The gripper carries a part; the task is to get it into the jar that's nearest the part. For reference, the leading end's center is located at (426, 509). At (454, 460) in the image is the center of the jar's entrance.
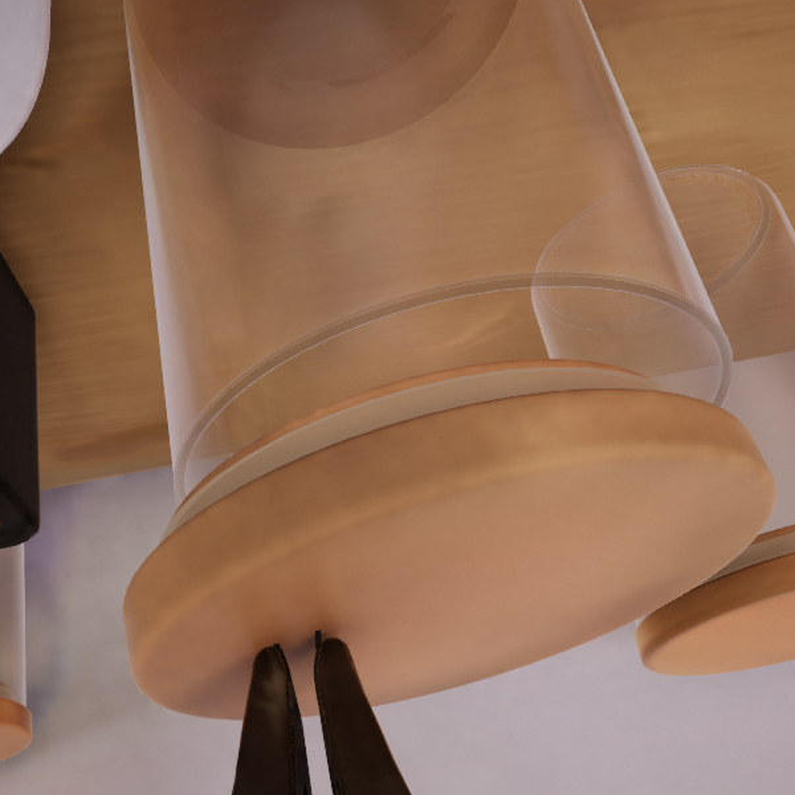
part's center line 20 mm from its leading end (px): (458, 618)
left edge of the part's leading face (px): (180, 581)
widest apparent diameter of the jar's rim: 551 px
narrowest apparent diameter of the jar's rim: 245 px
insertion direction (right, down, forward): [-0.18, -0.88, 0.43]
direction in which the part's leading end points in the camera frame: [-0.23, -0.87, 0.44]
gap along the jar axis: 10.4 mm
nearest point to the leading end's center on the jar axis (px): (467, 511)
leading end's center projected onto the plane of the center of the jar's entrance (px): (414, 457)

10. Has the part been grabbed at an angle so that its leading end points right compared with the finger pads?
no

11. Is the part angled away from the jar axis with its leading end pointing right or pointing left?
left

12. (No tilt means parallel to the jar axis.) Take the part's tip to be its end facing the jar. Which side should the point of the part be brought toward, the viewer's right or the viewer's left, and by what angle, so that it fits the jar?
The viewer's right, 3°

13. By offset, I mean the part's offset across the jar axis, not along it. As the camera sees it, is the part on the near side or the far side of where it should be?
the near side

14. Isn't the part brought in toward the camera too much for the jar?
Yes
